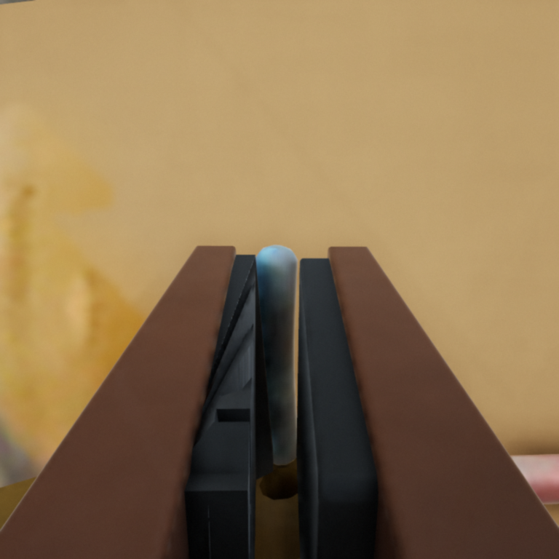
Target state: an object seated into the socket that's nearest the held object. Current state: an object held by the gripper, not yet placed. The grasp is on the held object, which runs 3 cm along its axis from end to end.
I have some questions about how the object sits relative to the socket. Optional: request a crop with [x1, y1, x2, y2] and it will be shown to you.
[50, 229, 380, 559]
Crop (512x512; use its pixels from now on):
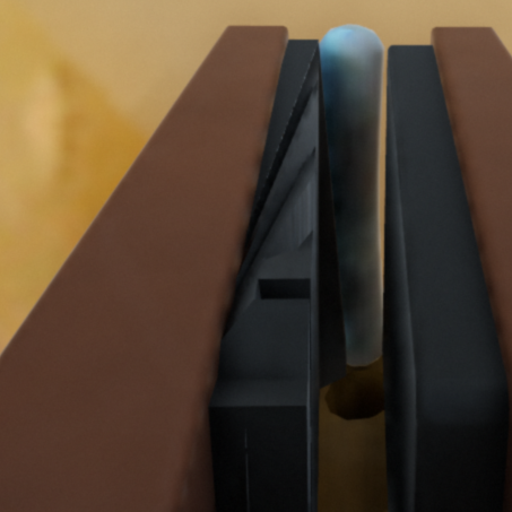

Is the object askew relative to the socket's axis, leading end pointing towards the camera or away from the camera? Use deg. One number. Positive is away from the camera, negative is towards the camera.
2

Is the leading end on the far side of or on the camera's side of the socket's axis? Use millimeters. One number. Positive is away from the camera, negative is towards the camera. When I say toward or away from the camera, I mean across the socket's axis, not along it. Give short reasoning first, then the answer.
Leading end at (359, 355), socket at (360, 394)
Gap along the axis ≈ 1.5 mm
Pushed straight in, it lands at (361, 369)
Its miss has a component of 24.0 px away from the camera
Scale that way ≈ 8.42 px/mm
Offset = 24.0 / 8.42 = 2.9 mm
Final answer: 2.9

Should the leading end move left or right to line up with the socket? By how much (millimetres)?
left, 0.4 mm

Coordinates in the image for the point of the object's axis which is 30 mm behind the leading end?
(350, 31)

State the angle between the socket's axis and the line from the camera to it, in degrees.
47 degrees

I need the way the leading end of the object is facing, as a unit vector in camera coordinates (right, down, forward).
[0.02, 0.90, 0.44]

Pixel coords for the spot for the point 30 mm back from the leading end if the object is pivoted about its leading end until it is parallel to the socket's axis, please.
(306, 31)
